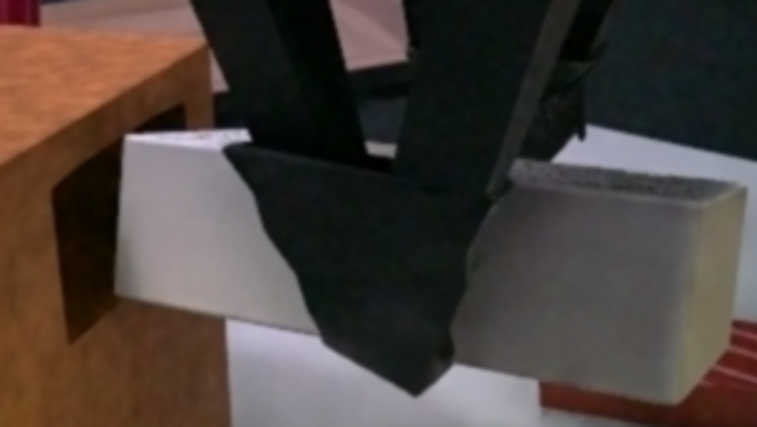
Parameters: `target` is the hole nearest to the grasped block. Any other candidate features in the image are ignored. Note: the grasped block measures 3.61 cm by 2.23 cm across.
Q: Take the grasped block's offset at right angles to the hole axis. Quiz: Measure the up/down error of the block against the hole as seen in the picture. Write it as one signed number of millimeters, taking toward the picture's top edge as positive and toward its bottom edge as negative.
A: +2.2 mm
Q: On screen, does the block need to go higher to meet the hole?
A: No
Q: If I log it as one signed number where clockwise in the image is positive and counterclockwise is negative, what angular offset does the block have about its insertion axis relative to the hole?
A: 17°
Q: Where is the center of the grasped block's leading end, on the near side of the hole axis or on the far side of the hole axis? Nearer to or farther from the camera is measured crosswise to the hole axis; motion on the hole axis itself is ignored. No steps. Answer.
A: far side
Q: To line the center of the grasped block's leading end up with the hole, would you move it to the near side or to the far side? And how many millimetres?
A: 6.9 mm to the near side
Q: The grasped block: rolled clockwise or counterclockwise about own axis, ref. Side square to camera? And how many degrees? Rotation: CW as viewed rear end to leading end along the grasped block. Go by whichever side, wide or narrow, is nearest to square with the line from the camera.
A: 9° counterclockwise
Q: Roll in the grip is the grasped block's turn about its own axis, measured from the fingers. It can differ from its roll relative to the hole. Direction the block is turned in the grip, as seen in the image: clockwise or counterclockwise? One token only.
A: clockwise
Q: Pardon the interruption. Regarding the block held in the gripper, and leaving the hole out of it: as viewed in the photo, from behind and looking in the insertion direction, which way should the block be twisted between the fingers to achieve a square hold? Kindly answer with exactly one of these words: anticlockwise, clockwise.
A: anticlockwise
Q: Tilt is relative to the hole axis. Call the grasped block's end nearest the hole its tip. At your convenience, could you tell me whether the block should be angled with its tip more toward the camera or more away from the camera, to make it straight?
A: Toward
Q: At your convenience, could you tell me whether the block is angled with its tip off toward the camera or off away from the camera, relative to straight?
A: Away
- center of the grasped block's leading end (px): (183, 205)
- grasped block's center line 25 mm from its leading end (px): (342, 228)
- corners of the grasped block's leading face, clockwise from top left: (119, 134), (246, 128), (235, 263), (108, 296)
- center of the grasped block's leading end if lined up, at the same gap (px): (159, 217)
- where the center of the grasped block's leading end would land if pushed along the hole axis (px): (155, 201)
